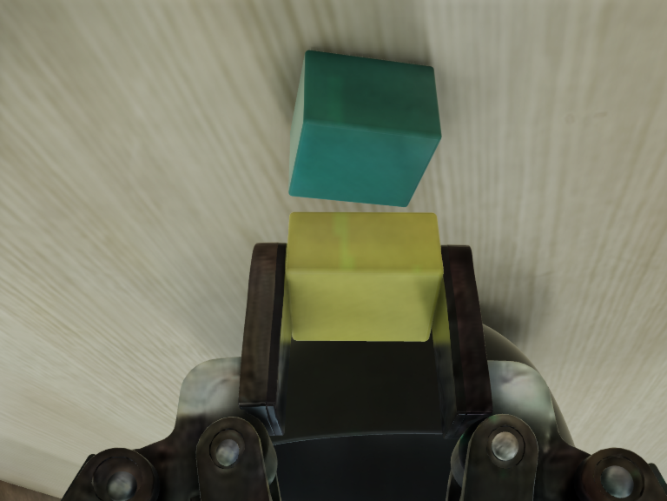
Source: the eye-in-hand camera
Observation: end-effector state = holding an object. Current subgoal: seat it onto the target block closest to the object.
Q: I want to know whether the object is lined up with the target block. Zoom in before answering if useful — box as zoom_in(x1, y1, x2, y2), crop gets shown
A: zoom_in(140, 0, 520, 380)
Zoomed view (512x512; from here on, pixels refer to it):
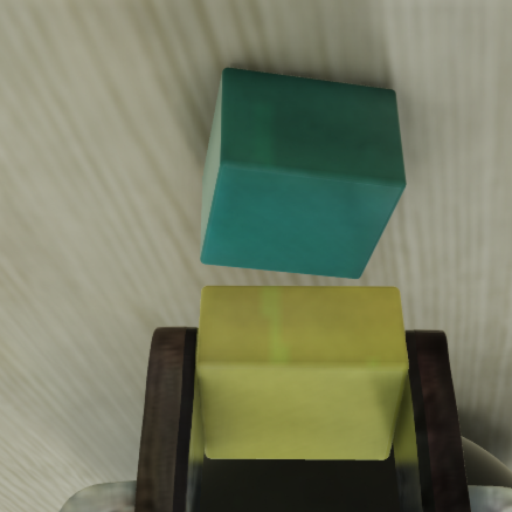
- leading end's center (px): (297, 336)
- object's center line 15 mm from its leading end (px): (299, 408)
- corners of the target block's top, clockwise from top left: (220, 163), (409, 185), (360, 282), (198, 266)
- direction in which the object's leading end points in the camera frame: [0.01, -0.79, 0.62]
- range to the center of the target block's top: 17.1 cm
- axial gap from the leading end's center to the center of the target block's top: 0.0263 m
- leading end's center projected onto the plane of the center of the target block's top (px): (294, 215)
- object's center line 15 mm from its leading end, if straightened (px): (300, 414)

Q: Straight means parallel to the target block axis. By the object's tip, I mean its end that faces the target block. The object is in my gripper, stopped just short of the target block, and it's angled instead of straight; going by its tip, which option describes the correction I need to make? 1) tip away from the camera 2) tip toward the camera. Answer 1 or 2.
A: 2

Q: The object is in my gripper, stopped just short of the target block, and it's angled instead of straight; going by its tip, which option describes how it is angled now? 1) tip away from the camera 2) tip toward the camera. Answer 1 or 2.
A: 1

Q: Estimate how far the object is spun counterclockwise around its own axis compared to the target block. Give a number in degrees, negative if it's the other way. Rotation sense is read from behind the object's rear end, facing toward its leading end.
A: +10

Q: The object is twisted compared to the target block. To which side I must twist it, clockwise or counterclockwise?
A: Clockwise

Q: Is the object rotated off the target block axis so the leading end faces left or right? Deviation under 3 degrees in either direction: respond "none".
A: none

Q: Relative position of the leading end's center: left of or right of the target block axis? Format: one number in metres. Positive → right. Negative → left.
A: -0.0005

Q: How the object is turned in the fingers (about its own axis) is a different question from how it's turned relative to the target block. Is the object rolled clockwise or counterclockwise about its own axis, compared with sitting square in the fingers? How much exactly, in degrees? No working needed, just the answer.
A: clockwise, 1 degree

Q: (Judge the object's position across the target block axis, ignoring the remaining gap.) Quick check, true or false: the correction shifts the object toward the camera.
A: False

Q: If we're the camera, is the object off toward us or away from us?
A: toward us

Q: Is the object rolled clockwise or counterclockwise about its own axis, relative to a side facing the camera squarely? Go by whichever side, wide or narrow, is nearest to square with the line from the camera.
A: clockwise
